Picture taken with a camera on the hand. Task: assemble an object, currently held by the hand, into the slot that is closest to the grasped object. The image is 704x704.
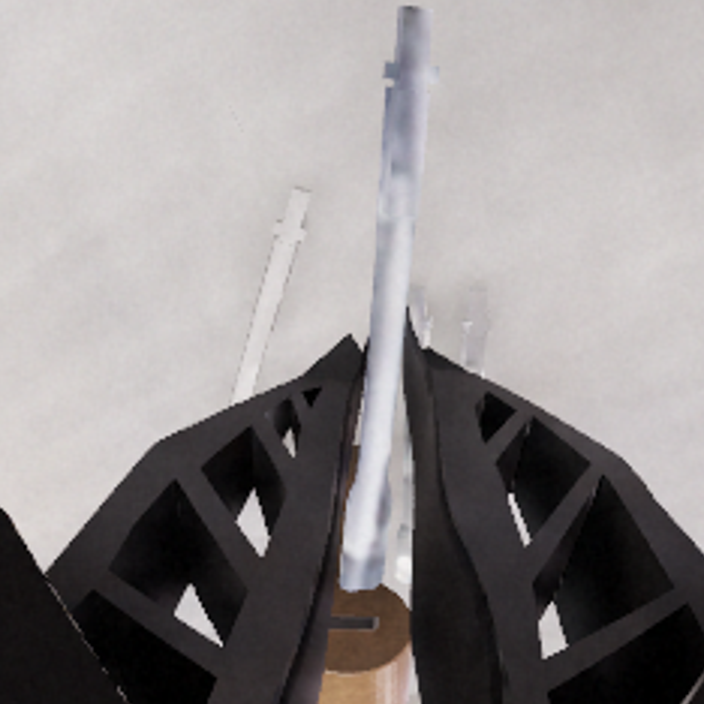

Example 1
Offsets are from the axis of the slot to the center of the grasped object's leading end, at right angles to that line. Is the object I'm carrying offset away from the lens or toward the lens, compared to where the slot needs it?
It's offset toward the lens.
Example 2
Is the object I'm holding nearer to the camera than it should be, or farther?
It's nearer than it should be.
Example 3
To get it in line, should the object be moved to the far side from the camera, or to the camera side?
To the far side from the camera, 3.1 mm.
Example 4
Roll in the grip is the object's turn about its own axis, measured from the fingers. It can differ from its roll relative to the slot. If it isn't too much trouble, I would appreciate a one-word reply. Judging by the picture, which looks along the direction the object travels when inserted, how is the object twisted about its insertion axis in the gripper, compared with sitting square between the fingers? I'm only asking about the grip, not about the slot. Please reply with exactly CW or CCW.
CCW
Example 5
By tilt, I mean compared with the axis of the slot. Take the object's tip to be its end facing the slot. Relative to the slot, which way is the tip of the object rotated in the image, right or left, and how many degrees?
Left, 6 degrees
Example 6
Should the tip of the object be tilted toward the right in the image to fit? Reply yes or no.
yes
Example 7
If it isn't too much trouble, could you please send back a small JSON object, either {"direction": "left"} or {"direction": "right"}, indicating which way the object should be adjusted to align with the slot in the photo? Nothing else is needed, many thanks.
{"direction": "left"}
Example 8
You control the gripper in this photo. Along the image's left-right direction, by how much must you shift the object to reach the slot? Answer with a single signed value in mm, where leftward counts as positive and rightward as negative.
+2.1 mm
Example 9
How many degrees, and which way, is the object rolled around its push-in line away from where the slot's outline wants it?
15° counterclockwise.
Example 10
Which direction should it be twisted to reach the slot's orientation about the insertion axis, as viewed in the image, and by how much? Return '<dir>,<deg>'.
clockwise,15
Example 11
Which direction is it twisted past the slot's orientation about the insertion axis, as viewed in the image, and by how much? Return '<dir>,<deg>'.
counterclockwise,15
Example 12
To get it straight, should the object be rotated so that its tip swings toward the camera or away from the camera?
Away from the camera
